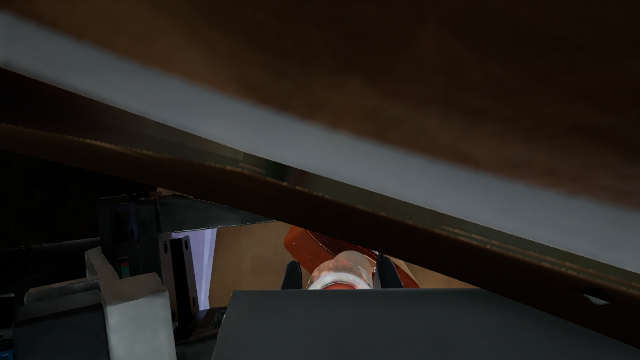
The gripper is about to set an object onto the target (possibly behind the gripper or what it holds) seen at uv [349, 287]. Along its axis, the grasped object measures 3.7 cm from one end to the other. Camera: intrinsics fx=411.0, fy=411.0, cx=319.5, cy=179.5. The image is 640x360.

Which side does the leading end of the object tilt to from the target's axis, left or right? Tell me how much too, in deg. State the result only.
2.8° left

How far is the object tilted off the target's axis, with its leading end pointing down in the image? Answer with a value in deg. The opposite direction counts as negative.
+3.7

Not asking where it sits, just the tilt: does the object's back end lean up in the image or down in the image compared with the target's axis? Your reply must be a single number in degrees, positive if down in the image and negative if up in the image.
-3.7

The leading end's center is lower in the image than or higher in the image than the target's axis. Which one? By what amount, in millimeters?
0.2 mm lower

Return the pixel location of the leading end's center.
(338, 289)

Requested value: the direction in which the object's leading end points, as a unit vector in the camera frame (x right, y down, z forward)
[0.03, 0.09, 1.00]

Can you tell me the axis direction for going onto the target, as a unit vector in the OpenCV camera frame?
[0.08, 0.02, 1.00]

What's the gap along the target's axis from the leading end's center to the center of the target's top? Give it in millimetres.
Unclear when looking along the axis: roughly 0 to 5 mm. A look from the side would help.

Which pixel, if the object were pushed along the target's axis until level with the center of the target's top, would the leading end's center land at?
(338, 288)

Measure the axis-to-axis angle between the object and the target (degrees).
4.6
